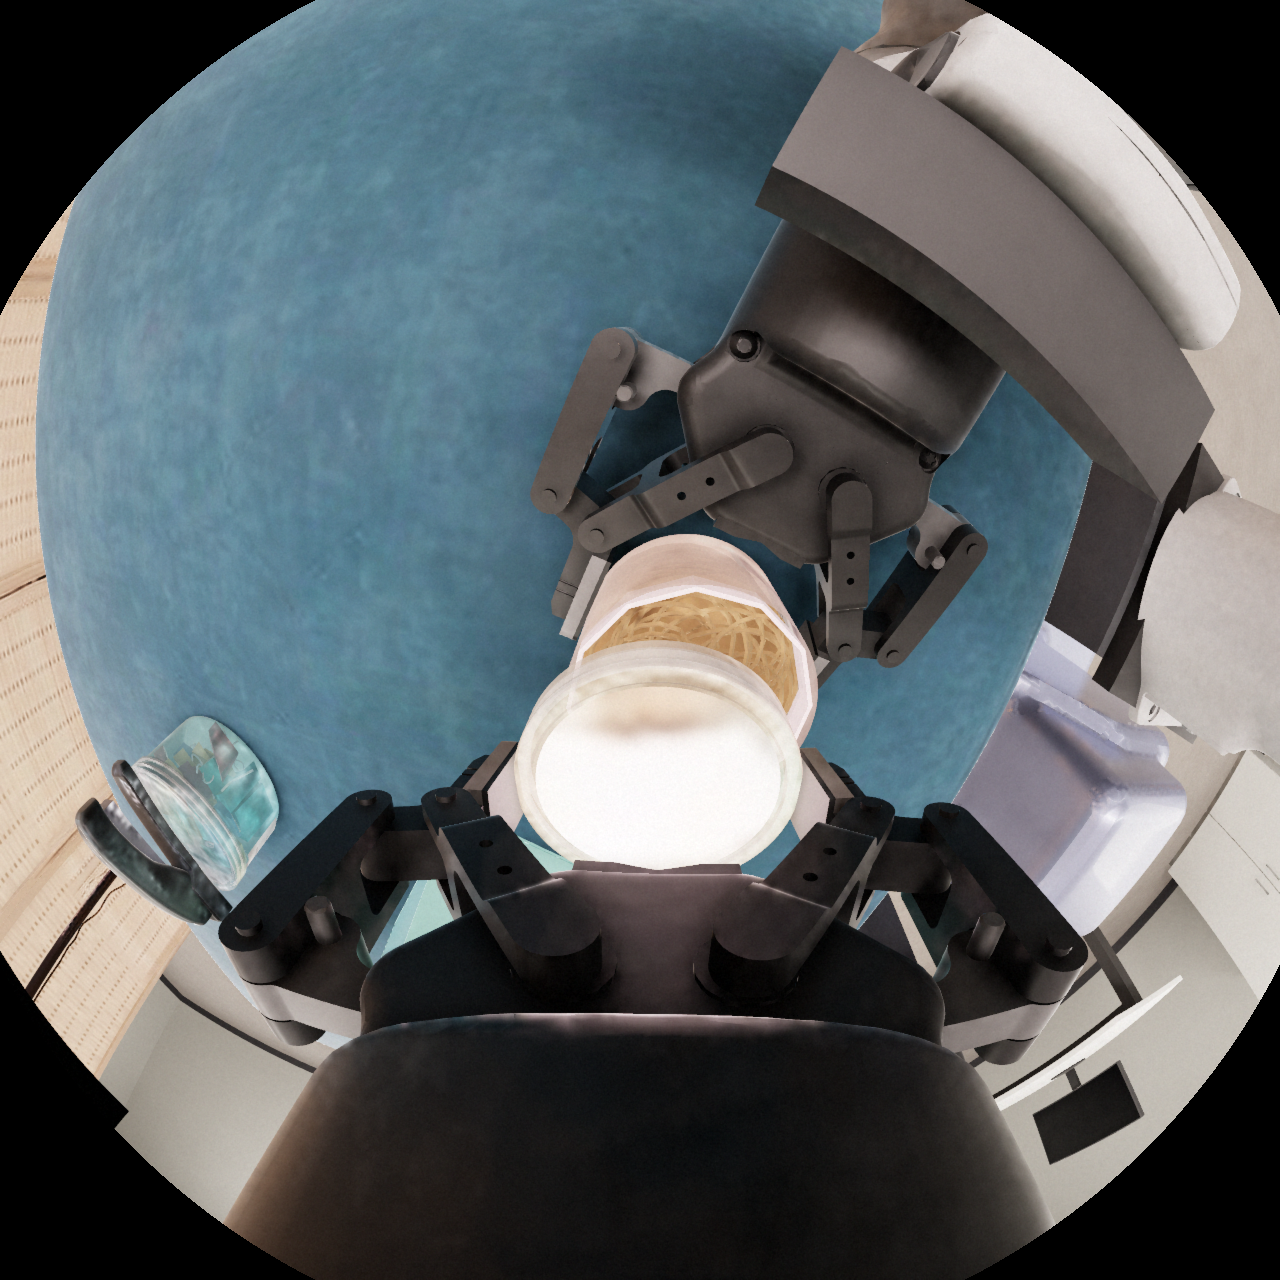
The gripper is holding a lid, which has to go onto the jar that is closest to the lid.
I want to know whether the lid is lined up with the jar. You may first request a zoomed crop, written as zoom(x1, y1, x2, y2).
zoom(430, 520, 910, 1000)
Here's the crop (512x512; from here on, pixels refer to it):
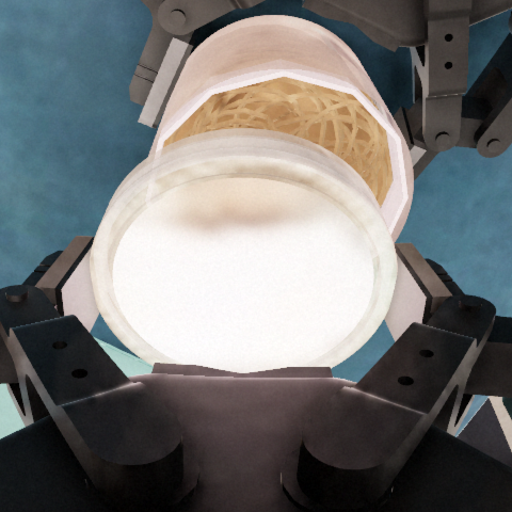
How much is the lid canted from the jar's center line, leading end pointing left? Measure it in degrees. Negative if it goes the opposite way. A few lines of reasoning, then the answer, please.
Leading end at [243, 260]
10 mm back along its center line: [243, 283]
If it were straight, that would be at [244, 283]
The difference has a component of 1.1 px left
At about 3.67 px/mm, that's 1.1 / 3.67 = 0.3 mm
Its rear end leans asin(0.3 / 10) = 2° that way, so its leading end points right
Answer: -2
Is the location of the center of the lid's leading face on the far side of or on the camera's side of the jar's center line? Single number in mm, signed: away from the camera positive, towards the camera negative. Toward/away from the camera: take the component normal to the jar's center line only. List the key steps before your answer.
Leading end at [243, 260], jar at [275, 200]
Gap along the axis ≈ 6.2 mm
Pushed straight on, it lands at [243, 248]
Its miss has a component of 44.5 px away from the camera
Scale that way ≈ 2.84 px/mm
Offset = 44.5 / 2.84 = 15.7 mm
Answer: 15.7
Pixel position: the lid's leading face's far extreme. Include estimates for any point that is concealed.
[253, 356]
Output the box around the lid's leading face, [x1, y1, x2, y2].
[101, 128, 386, 356]
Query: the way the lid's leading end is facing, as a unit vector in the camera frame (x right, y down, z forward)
[0.04, -0.40, 0.92]
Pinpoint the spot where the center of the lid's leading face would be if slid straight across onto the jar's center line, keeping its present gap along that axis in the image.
[277, 212]
